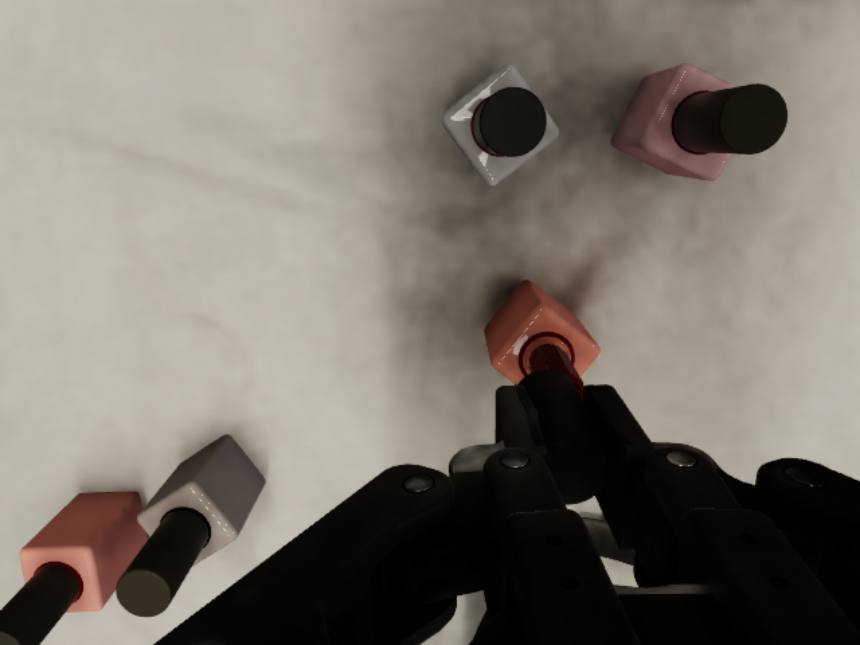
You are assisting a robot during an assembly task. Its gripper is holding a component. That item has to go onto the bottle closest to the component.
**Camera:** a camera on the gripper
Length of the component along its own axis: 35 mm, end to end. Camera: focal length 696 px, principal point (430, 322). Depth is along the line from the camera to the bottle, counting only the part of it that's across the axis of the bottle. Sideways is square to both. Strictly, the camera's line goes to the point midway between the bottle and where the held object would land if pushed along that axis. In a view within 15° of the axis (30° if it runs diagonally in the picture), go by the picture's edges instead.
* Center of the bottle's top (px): (563, 394)
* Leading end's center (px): (545, 397)
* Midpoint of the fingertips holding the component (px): (551, 421)
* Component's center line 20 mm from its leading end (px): (558, 437)
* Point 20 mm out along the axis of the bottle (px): (576, 422)
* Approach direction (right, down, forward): [0.02, -0.25, 0.97]
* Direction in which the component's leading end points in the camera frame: [0.00, -0.37, 0.93]
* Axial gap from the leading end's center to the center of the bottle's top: 12.4 mm
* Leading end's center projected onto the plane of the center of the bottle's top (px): (538, 381)
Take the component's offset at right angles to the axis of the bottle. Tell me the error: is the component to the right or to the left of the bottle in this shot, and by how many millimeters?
To the left, 4.8 millimeters
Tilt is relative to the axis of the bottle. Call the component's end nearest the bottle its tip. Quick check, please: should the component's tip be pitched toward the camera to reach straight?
No
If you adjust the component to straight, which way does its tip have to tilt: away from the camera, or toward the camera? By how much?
Away from the camera, 7 degrees
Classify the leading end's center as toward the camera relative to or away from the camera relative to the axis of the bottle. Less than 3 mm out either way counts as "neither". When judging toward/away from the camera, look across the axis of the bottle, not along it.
Toward
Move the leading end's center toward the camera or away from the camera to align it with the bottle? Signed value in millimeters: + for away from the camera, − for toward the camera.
6.1
